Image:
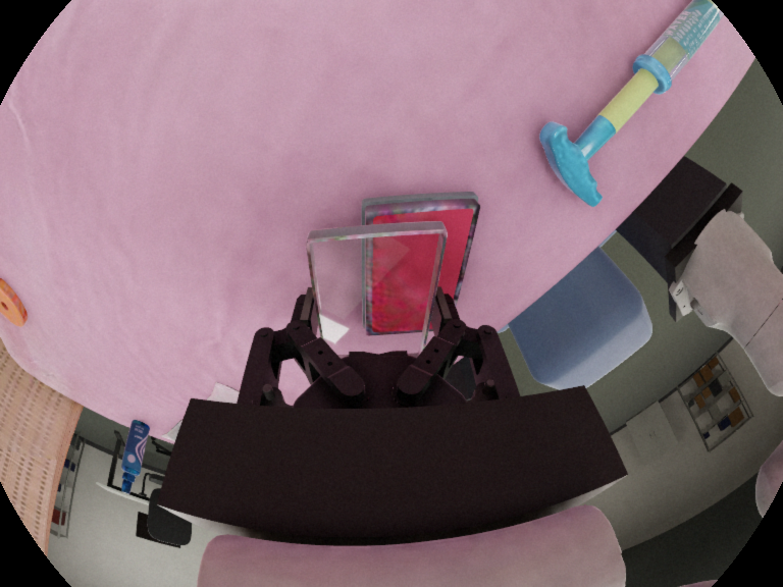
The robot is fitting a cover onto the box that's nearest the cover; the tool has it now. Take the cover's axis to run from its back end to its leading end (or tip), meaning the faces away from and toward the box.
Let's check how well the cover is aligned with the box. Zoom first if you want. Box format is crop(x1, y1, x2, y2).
crop(170, 50, 520, 400)
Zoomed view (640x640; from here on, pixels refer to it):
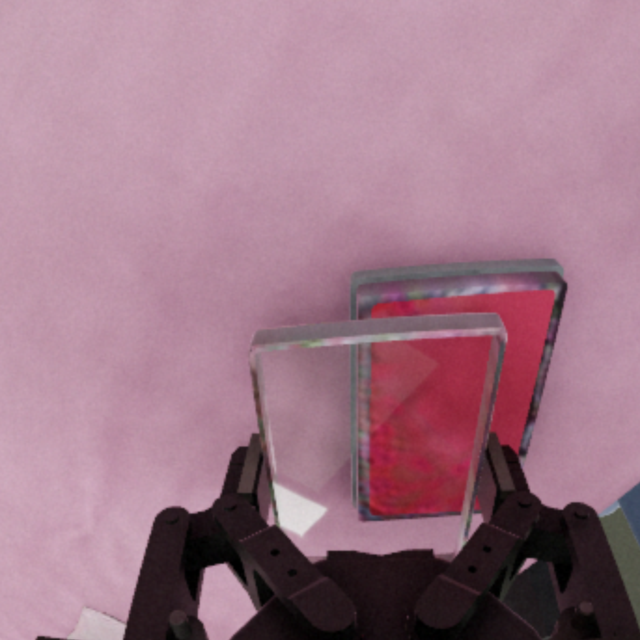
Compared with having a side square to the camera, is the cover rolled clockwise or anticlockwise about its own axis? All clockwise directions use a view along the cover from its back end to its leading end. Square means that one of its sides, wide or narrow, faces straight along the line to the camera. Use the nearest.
clockwise
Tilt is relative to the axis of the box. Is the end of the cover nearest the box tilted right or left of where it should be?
right
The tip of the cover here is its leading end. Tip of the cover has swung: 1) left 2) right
2
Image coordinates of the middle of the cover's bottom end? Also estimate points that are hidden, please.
[372, 460]
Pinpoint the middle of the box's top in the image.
[449, 420]
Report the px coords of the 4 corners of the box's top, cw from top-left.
[353, 285], [569, 286], [512, 512], [358, 523]
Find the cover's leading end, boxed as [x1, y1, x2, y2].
[245, 313, 502, 559]
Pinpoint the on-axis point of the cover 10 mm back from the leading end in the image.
[373, 479]
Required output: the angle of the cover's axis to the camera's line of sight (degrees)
44°
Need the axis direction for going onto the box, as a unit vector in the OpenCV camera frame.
[-0.13, -0.68, 0.72]
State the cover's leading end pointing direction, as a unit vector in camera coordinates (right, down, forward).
[-0.07, -0.68, 0.73]
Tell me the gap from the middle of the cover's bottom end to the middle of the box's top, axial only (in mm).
16 mm
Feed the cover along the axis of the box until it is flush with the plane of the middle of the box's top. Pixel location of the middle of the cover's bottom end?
[369, 433]
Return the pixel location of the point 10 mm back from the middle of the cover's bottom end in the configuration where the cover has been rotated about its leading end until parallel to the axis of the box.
[375, 479]
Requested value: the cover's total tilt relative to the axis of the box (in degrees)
3°
